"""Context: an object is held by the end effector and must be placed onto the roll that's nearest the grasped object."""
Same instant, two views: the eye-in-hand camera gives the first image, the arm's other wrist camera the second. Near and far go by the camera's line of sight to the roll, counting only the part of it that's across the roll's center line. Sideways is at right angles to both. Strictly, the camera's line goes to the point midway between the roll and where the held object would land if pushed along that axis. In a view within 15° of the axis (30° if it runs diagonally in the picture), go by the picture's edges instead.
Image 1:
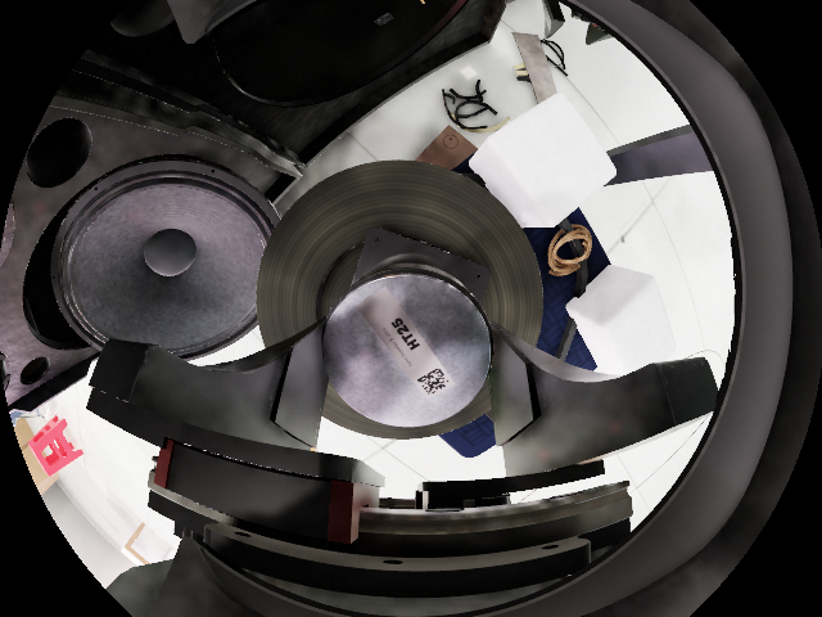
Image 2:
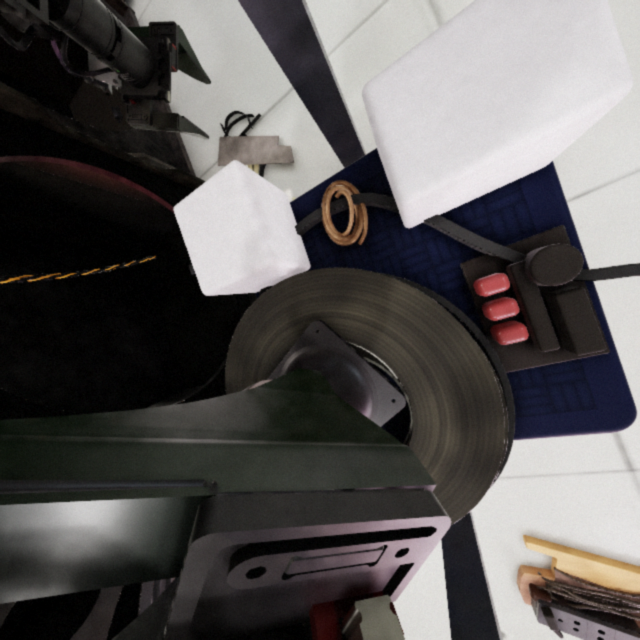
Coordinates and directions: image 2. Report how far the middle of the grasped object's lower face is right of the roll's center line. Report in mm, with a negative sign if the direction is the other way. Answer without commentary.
-12.7
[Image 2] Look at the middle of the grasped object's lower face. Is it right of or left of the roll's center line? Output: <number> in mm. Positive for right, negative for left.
-12.7
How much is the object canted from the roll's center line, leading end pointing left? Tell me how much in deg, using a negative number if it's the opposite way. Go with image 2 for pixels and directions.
1
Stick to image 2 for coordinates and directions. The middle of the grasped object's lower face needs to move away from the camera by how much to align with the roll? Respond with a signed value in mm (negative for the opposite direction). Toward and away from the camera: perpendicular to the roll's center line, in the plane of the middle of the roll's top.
9.8
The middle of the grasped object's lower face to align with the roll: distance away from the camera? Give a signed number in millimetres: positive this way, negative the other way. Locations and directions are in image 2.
9.8
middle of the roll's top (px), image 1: (394, 319)
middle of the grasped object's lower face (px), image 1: (411, 306)
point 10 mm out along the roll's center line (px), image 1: (393, 323)
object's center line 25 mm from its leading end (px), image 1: (410, 316)
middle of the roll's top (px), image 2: (333, 410)
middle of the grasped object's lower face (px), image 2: (326, 393)
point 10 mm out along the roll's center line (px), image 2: (329, 417)
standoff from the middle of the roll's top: 1.3 mm
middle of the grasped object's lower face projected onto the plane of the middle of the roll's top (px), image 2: (326, 392)
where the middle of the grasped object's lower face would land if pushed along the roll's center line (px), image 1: (411, 305)
